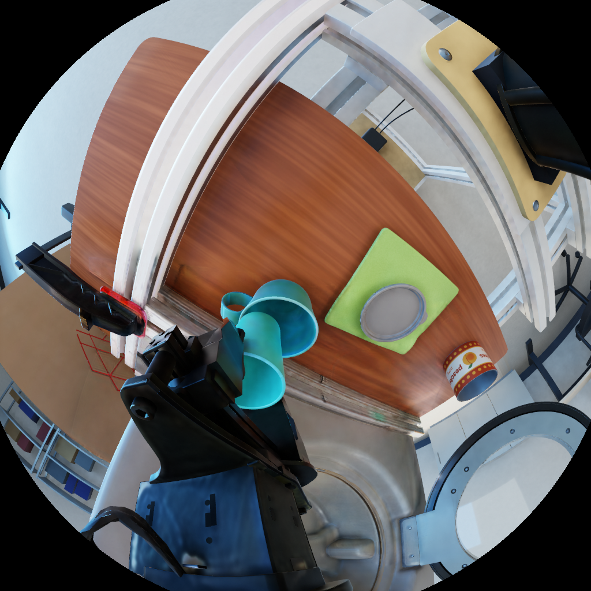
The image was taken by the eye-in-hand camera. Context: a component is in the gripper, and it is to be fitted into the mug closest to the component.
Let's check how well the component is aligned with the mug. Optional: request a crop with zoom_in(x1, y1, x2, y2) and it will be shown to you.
zoom_in(180, 300, 360, 480)
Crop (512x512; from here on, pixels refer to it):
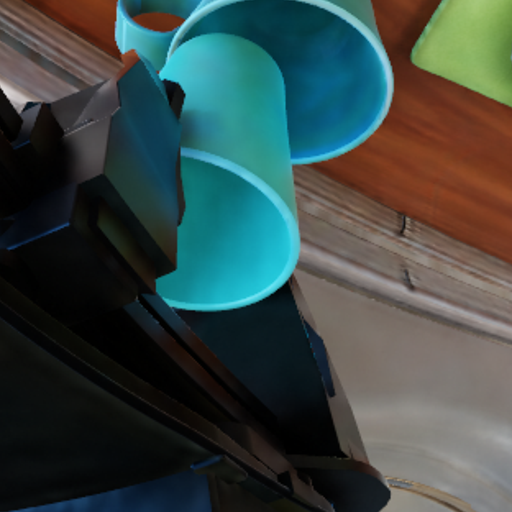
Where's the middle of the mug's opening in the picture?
(277, 89)
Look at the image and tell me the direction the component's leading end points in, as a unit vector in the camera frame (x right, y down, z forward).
[0.01, -0.38, 0.92]
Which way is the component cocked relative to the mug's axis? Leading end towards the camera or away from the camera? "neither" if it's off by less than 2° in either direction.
away
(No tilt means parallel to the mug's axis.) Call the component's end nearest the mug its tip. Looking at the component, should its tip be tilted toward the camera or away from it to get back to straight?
toward
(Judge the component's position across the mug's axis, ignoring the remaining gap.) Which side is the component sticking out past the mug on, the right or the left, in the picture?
left
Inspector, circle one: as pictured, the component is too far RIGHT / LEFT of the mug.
Left
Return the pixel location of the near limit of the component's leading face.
(234, 32)
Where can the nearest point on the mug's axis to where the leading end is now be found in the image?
(276, 100)
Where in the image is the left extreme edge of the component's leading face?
(165, 72)
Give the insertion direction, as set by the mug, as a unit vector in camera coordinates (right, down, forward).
[0.04, -0.53, 0.85]
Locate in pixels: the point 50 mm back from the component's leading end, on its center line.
(185, 228)
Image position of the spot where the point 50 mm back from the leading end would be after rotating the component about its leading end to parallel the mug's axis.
(182, 255)
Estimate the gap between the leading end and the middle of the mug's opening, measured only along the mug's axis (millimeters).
4 mm
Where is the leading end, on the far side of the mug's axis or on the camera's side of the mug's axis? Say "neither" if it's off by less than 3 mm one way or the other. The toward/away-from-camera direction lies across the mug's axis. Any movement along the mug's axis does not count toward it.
neither
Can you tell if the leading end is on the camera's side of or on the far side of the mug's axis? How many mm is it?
camera's side, 1 mm
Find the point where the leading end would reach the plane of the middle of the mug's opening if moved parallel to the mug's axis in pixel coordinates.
(227, 74)
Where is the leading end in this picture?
(224, 85)
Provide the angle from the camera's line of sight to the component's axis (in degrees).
33°
